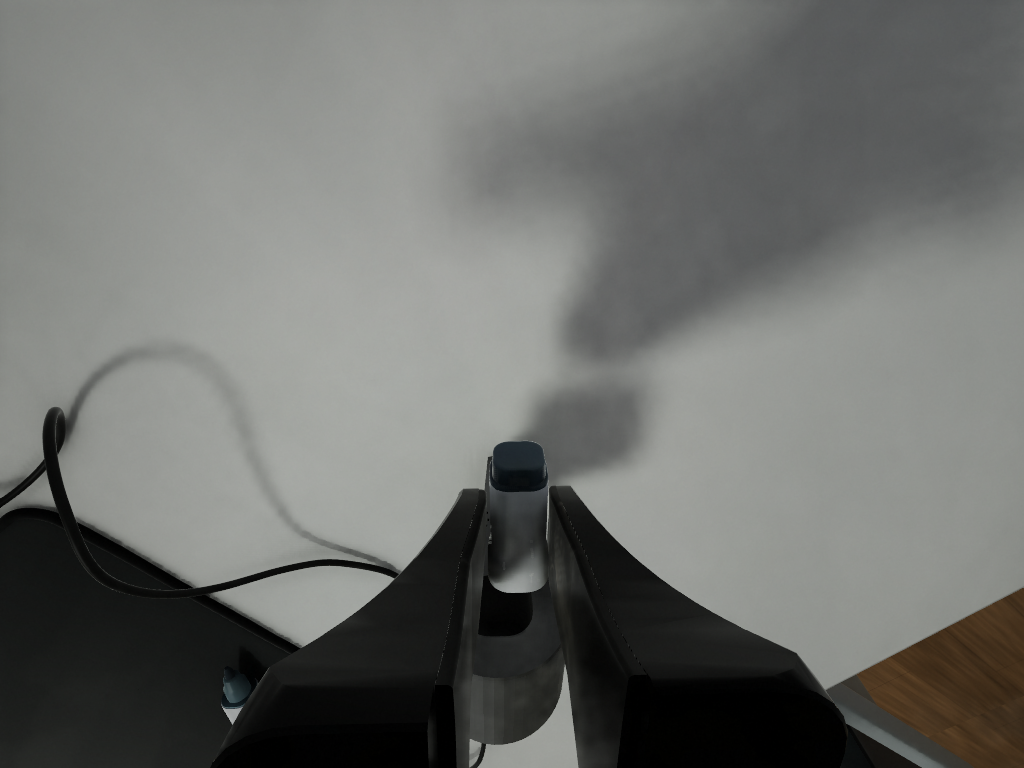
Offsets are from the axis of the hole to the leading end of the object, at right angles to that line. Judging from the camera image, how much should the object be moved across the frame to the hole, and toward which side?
5.0 mm toward the left
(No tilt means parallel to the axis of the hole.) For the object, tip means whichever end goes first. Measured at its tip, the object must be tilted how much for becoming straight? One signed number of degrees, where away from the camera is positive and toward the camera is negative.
+2°
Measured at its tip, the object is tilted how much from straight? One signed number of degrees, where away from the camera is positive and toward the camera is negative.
-2°
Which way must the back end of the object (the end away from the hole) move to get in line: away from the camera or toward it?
Toward it
